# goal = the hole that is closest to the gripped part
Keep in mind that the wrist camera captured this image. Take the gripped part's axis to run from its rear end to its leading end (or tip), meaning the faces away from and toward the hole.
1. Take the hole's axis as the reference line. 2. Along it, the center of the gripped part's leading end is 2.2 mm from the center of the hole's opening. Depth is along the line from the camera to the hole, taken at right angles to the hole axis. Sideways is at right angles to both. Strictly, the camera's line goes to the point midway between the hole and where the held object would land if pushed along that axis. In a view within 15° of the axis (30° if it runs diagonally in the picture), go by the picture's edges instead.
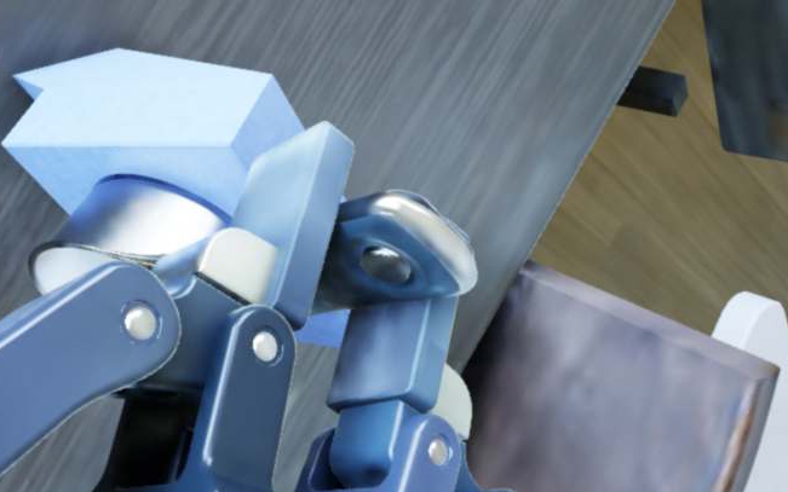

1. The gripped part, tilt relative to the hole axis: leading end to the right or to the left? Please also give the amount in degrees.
0 degrees

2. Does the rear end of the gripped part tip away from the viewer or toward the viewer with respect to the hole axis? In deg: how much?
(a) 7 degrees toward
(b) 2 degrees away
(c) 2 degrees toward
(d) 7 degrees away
c

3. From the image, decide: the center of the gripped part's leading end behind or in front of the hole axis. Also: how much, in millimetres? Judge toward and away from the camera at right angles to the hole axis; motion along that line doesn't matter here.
in front, 3 mm

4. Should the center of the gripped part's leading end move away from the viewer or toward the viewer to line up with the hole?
away
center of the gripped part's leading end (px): (180, 244)
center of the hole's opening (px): (184, 243)
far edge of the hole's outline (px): (164, 276)
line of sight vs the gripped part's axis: 63 degrees
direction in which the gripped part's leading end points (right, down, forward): [0.36, -0.77, 0.52]
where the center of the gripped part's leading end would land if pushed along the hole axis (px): (184, 238)
